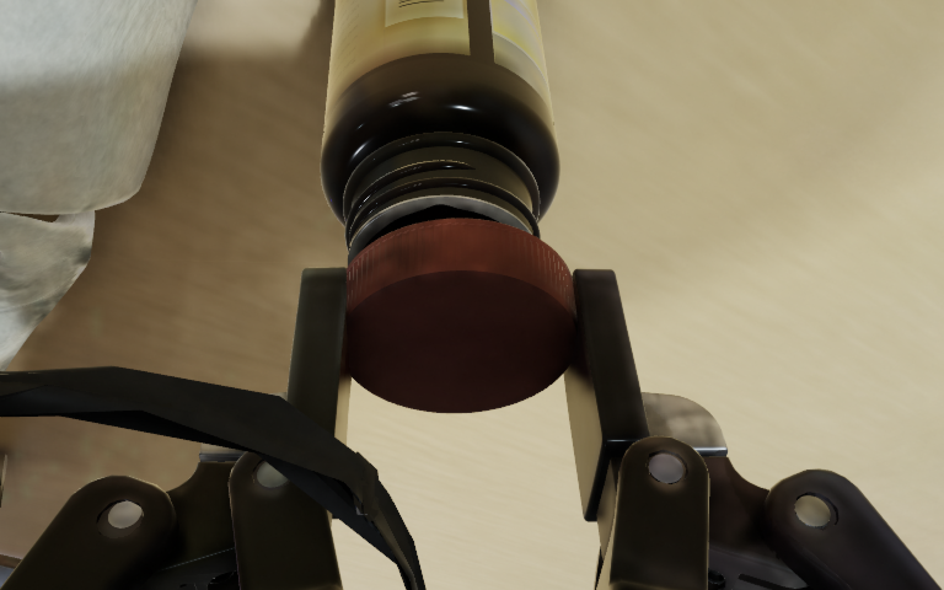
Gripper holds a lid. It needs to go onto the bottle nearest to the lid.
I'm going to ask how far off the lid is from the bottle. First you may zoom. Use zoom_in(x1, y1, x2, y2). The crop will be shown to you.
zoom_in(200, 40, 640, 480)
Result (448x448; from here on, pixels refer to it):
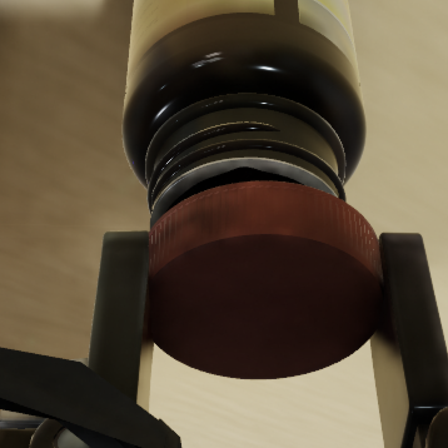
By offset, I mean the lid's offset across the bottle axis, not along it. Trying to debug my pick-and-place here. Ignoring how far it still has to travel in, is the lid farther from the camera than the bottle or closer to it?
Closer
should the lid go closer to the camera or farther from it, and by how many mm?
farther from the camera, 1.5 mm
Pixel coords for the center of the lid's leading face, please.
[261, 263]
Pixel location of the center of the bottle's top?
[247, 230]
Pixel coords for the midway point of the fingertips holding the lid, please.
[260, 268]
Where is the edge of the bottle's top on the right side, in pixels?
[345, 226]
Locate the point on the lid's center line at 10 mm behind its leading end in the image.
[262, 310]
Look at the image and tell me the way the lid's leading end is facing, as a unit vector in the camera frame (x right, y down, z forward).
[-0.03, -0.77, 0.64]
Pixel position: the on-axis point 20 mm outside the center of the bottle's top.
[250, 320]
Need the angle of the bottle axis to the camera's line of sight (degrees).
49
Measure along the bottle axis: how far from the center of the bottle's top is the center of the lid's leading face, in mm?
9.2 mm
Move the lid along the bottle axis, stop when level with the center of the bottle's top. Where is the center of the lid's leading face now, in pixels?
[259, 224]
